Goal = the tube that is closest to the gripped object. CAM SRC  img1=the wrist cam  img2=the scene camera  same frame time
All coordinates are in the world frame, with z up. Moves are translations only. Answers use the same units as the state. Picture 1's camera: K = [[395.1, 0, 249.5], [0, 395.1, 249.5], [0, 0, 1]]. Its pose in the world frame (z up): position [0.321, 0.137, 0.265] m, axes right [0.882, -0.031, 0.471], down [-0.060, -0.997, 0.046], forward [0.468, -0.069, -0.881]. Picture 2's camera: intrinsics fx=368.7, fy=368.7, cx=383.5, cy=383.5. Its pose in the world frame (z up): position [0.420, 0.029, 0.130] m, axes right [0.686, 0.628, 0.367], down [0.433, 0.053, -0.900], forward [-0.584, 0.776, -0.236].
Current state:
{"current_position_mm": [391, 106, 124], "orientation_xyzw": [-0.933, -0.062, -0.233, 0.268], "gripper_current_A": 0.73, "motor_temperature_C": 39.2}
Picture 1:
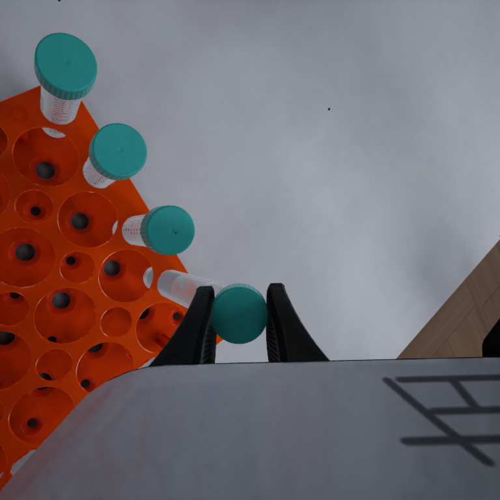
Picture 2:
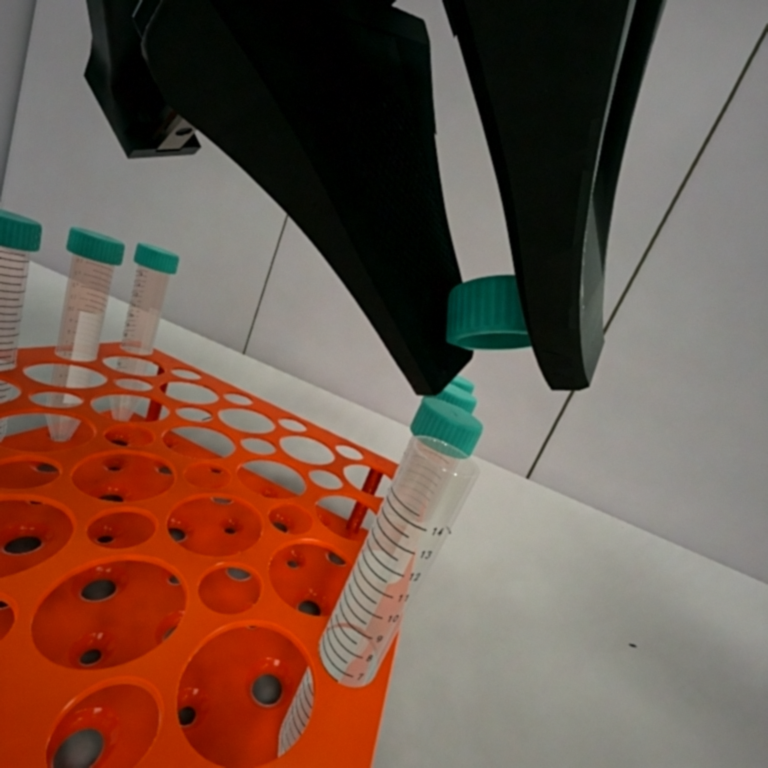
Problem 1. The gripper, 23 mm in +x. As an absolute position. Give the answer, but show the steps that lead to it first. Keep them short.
Now at [391, 106, 124]
Move by [23, 0, 0]
x: 391 + 23 = 414
y: 106 + 0 = 106
z: 124 + 0 = 124
Answer: [414, 106, 124]
